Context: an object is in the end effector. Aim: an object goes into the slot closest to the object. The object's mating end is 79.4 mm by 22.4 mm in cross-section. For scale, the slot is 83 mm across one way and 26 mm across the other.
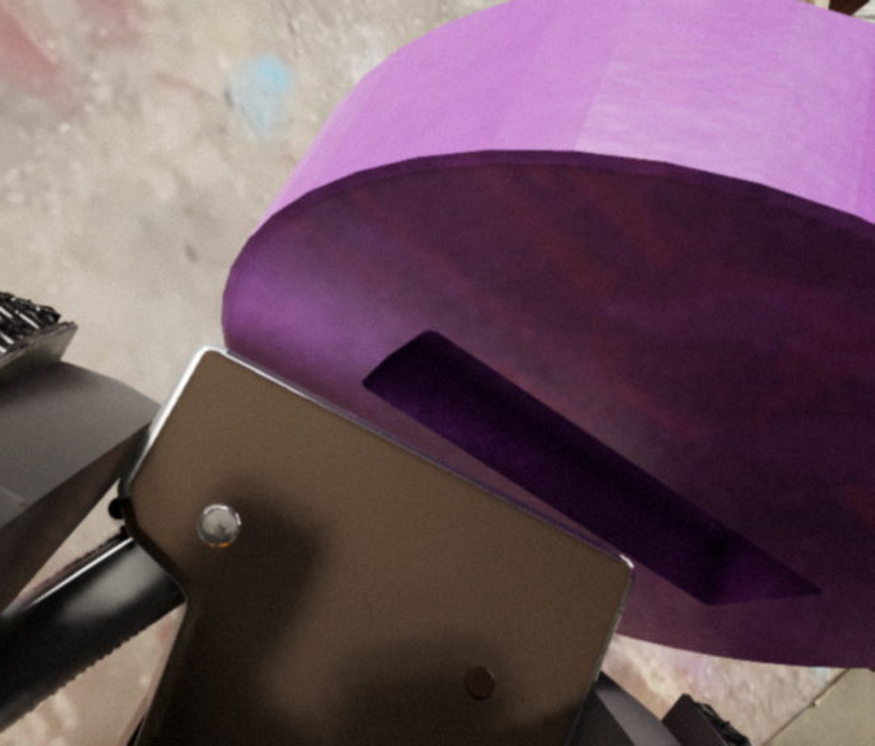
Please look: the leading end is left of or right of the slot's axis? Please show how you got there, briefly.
Leading end at [413, 455], slot at [587, 485]
Gap along the axis ≈ 8.1 mm
Pushed straight in, it lands at [430, 416]
Its miss has a component of 171.3 px left
Scale that way ≈ 5.91 px/mm
Offset = 171.3 / 5.91 = 29.0 mm
So: Left
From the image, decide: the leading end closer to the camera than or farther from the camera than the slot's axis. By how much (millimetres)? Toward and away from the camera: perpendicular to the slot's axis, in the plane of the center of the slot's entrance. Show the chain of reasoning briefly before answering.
Leading end at [413, 455], slot at [587, 485]
Gap along the axis ≈ 8.1 mm
Pushed straight in, it lands at [430, 416]
Its miss has a component of 11.1 px closer to the camera
Scale that way ≈ 2.76 px/mm
Offset = 11.1 / 2.76 = 4.0 mm
So: 4.0 mm closer
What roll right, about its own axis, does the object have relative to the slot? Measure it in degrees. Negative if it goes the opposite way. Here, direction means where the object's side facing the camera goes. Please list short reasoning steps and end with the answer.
Across its leading end, its midline runs from [217, 353] to [595, 549]
Matched to the slot, that would run from [220, 347] to [584, 549]
So it's rolled about 5° left
So: -5
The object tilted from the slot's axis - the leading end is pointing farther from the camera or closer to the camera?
Closer
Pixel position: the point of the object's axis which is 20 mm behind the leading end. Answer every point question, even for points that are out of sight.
[366, 566]
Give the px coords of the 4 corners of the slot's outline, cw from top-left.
[356, 382], [427, 325], [827, 593], [707, 606]
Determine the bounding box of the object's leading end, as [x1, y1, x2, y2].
[212, 335, 626, 551]
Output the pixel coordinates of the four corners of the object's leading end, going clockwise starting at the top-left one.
[223, 335], [626, 546], [567, 551], [212, 368]
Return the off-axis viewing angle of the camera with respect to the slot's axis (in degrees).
62
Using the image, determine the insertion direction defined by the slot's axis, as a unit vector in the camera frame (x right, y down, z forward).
[0.38, -0.78, 0.50]
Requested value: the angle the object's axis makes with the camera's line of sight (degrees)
74
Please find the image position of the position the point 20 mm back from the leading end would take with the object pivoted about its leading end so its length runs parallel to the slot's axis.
[367, 561]
